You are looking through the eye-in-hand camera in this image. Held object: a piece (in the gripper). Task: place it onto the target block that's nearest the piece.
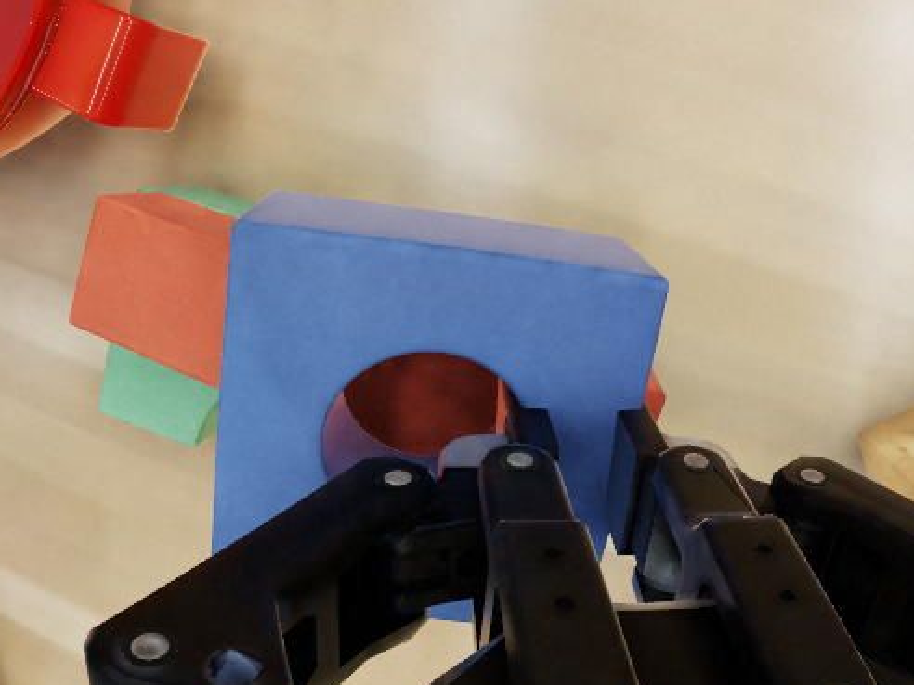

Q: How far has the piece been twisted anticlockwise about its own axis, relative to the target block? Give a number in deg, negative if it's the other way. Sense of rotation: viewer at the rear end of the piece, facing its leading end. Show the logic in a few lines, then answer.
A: Across its leading end, its midline runs from (255, 354) to (592, 398)
Matched to the target block, that would run from (260, 328) to (584, 422)
So it's rolled about 9° anticlockwise
Answer: 9
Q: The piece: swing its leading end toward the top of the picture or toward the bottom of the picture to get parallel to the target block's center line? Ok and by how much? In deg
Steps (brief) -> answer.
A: Leading end at (425, 378)
30 mm back along its center line: (426, 437)
If it were straight, that would be at (401, 417)
The difference has a component of 19.5 px toward the bottom of the picture
At about 5.11 px/mm, that's 19.5 / 5.11 = 3.8 mm
Its rear end leans asin(3.8 / 30) = 7° that way, so its leading end points toward the top of the picture
Answer: down, 7 degrees
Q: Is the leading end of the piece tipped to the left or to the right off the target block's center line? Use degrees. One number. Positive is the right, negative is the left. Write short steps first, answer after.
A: Leading end at (425, 378)
30 mm back along its center line: (426, 437)
If it were straight, that would be at (401, 417)
The difference has a component of 25.0 px to the right
At about 5.34 px/mm, that's 25.0 / 5.34 = 4.7 mm
Its rear end leans asin(4.7 / 30) = 9° that way, so its leading end points to the left
Answer: -9
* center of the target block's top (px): (342, 363)
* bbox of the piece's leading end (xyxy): [244, 187, 625, 539]
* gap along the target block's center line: 11.4 mm
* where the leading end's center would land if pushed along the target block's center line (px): (433, 366)
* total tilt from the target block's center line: 12 degrees
